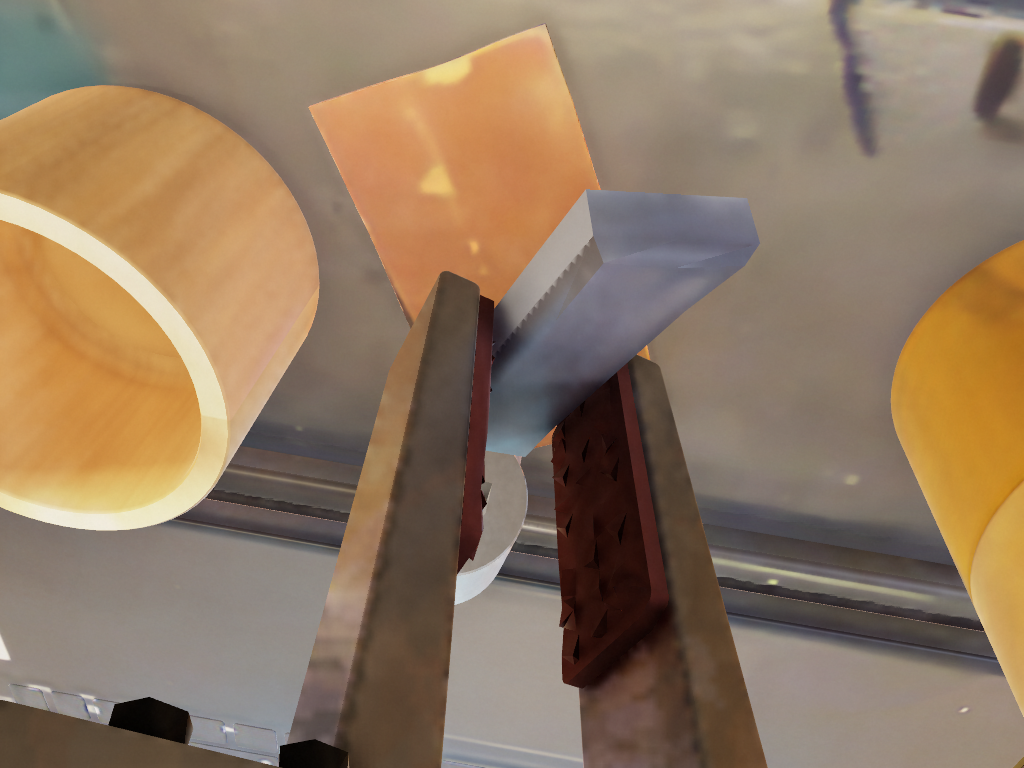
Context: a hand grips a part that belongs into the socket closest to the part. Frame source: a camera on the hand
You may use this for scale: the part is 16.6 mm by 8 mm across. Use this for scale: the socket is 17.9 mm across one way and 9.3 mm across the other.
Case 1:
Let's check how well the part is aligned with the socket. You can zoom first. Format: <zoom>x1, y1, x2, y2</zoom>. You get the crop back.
<zoom>160, 40, 780, 660</zoom>
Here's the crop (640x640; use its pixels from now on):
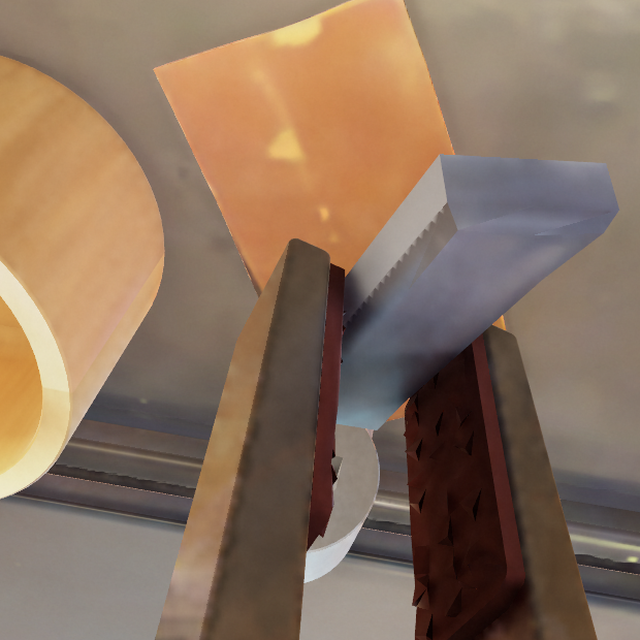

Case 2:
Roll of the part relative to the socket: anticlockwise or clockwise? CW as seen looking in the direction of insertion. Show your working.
Across its leading end, its midline runs from (273, 396) to (378, 410)
Matched to the socket, that would run from (274, 383) to (378, 423)
So it's rolled about 15° anticlockwise
Answer: anticlockwise

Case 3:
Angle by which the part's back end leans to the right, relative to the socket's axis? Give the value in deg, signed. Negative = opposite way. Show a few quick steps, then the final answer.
Leading end at (327, 403)
50 mm back along its center line: (532, 188)
If it were straight, that would be at (377, 196)
The difference has a component of 156.7 px to the right
At about 10.71 px/mm, that's 156.7 / 10.71 = 14.6 mm
Its back end leans asin(14.6 / 50) = 17° that way, so its leading end points to the left
Answer: 17

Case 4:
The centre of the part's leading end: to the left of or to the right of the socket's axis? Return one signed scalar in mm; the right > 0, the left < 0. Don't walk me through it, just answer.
2.9

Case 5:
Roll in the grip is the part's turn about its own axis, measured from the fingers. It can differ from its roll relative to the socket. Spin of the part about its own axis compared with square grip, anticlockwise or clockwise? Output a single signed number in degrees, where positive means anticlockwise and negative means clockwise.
15

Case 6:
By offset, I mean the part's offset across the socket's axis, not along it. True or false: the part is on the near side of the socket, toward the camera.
True

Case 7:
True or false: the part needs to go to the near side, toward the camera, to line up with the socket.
False

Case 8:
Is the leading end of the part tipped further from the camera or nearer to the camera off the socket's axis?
nearer

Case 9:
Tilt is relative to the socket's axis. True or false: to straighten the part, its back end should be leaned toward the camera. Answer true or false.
true
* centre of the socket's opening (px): (296, 468)
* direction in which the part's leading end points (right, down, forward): [-0.43, 0.46, 0.77]
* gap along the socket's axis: 54.9 mm
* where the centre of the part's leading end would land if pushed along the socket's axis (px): (303, 503)
